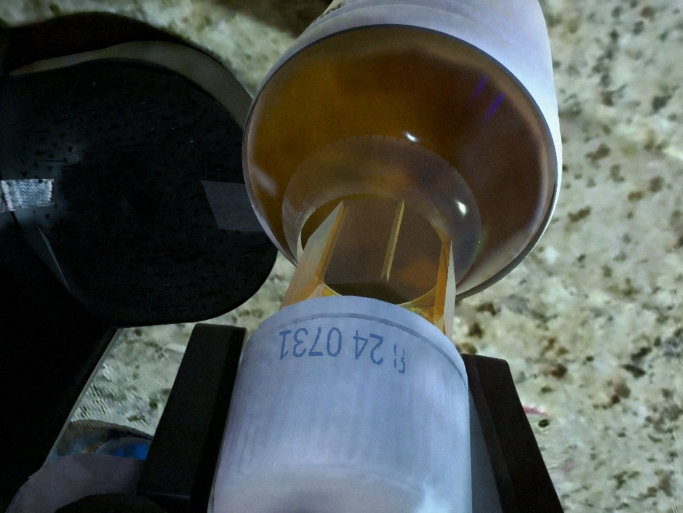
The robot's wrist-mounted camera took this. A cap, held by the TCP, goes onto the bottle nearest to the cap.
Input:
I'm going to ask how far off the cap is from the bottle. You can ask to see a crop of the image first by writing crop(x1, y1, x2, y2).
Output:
crop(200, 93, 620, 513)
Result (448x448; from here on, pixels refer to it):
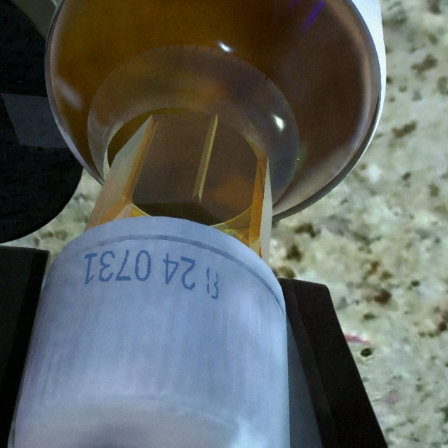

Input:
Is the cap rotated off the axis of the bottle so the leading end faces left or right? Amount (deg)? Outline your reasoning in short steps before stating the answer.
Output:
Leading end at (163, 306)
10 mm back along its center line: (155, 371)
If it were straight, that would be at (149, 363)
The difference has a component of 7.7 px right
At about 8.64 px/mm, that's 7.7 / 8.64 = 0.9 mm
Its rear end leans asin(0.9 / 10) = 5° that way, so its leading end points left
=> 5° left

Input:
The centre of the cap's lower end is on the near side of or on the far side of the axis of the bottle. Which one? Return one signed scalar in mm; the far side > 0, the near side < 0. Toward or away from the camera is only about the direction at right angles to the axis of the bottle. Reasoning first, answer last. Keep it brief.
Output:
Leading end at (163, 306), bottle at (172, 269)
Gap along the axis ≈ 7.4 mm
Pushed straight on, it lands at (172, 270)
Its miss has a component of 0.7 px to the far side
Scale that way ≈ 5.84 px/mm
Offset = 0.7 / 5.84 = 0.1 mm
=> +0.1

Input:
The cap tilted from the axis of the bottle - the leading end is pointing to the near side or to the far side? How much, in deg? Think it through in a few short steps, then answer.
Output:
If it were straight, the cap would be seen about 42° from end-on
It's seen about 48° from end-on
Its rear end leans 48 - 42 = 6° to the far side, so its leading end points to the near side
=> 6° to the near side

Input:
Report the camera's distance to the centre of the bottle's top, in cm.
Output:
10.8 cm

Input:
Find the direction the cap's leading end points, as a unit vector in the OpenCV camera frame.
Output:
[0.11, -0.62, 0.78]
